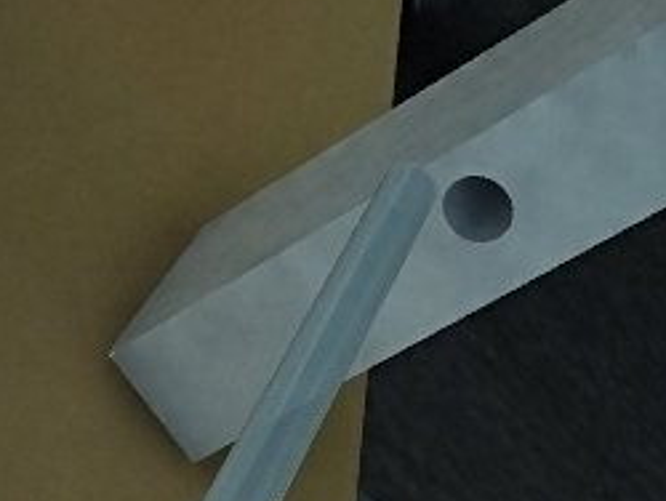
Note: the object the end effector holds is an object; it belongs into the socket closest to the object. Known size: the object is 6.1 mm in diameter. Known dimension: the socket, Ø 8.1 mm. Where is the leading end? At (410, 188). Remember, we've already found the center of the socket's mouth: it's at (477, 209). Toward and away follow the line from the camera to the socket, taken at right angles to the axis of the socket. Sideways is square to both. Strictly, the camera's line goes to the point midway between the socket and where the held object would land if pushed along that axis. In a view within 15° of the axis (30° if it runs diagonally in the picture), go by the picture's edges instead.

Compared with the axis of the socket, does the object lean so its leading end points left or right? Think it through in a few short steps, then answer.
Leading end at (410, 188)
50 mm back along its center line: (286, 419)
If it were straight, that would be at (269, 414)
The difference has a component of 16.9 px right
At about 10.71 px/mm, that's 16.9 / 10.71 = 1.6 mm
Its back end leans asin(1.6 / 50) = 2° that way, so its leading end points left
Answer: Left
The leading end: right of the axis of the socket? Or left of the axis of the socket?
Left
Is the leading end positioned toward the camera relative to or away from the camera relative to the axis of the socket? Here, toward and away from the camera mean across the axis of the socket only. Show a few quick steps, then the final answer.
Leading end at (410, 188), socket at (477, 209)
Gap along the axis ≈ 6.7 mm
Pushed straight in, it lands at (425, 163)
Its miss has a component of 12.9 px toward the camera
Scale that way ≈ 8.0 px/mm
Offset = 12.9 / 8.0 = 1.6 mm
Answer: Toward
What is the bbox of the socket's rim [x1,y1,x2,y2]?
[442, 176, 513, 242]
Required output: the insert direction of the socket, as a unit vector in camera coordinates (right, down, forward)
[0.32, -0.56, 0.77]
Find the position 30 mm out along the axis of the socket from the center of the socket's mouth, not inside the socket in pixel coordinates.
(407, 334)
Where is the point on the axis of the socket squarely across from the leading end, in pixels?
(463, 235)
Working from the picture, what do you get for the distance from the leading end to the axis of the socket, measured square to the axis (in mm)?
7.8 mm
